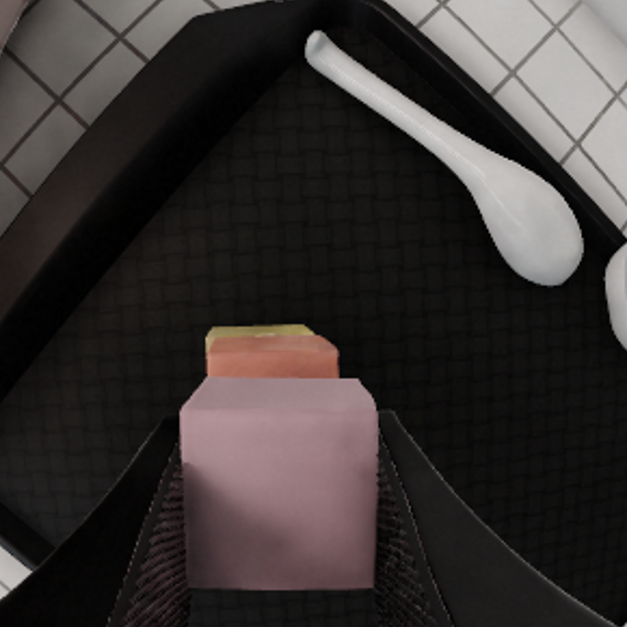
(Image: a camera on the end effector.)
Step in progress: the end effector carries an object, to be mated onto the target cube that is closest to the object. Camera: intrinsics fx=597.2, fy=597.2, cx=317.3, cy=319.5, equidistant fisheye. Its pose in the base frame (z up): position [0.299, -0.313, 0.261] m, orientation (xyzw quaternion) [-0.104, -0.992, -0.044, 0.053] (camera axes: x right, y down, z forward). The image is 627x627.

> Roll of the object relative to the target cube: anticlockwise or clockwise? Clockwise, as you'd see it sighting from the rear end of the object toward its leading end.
clockwise
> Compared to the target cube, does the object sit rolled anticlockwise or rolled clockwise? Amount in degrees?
clockwise, 2°
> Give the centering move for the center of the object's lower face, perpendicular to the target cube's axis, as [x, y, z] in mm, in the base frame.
[-0.1, -2.8, 0.0]
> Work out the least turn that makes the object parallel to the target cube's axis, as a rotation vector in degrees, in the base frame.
[-1, -3, 0]
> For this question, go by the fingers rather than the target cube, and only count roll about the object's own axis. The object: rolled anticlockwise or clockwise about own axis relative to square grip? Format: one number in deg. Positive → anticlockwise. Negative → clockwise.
-1
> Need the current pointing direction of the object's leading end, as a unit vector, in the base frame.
[-0.06, 0.02, -1.00]
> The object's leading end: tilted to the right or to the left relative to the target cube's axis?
right
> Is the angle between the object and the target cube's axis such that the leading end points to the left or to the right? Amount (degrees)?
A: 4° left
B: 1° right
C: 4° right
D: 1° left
C
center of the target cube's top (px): (274, 415)
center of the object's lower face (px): (281, 451)
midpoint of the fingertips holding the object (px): (280, 443)
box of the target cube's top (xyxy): [205, 347, 340, 480]
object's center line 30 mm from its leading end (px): (280, 498)
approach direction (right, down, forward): [-0.11, -0.08, 0.99]
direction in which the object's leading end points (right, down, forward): [-0.05, -0.07, 1.00]
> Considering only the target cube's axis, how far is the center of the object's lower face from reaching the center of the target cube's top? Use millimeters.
Can't tell exactly when looking along the axis: roughly 17 to 34 mm. A side view would settle it.
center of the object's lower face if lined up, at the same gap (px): (279, 439)
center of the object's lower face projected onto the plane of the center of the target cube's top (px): (276, 425)
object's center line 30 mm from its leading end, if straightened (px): (291, 500)
